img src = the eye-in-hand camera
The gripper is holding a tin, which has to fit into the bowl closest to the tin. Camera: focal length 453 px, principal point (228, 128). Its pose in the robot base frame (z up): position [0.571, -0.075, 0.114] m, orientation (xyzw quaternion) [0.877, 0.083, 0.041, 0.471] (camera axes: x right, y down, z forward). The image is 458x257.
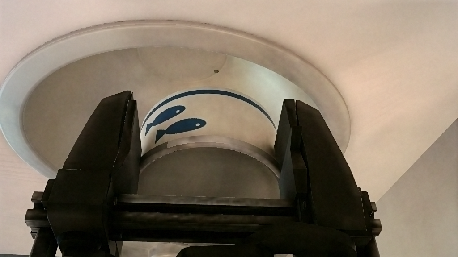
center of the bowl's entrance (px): (178, 149)
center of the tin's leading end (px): (209, 142)
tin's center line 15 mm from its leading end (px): (208, 168)
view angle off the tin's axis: 46°
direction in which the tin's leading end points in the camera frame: [-0.01, -0.69, 0.72]
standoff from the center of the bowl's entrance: 0.9 cm
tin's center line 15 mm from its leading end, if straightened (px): (208, 173)
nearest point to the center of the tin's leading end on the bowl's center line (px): (177, 165)
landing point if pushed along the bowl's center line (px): (210, 126)

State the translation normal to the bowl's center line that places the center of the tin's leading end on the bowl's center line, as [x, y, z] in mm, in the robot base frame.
[-11.8, -23.2, 0.0]

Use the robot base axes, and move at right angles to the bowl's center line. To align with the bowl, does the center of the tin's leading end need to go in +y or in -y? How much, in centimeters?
2.3 cm -y

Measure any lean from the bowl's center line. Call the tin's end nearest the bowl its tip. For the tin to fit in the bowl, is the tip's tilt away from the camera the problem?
Yes

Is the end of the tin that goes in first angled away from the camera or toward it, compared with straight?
away

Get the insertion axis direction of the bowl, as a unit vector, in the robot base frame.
[0.00, 0.00, -1.00]

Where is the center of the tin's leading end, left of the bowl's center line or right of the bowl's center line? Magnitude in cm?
1.4 cm right

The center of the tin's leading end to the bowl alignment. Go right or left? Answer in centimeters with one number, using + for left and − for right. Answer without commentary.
1.4

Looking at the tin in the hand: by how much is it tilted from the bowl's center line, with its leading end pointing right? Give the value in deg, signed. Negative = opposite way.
0

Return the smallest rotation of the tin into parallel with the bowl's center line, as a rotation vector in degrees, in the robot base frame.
[13, 1, 0]

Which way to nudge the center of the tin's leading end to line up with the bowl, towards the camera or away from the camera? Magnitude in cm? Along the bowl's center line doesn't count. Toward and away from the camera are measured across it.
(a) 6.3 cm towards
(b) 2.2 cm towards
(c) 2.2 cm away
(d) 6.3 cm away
c

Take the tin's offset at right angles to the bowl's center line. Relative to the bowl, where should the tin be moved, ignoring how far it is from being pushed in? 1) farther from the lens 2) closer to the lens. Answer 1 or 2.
1
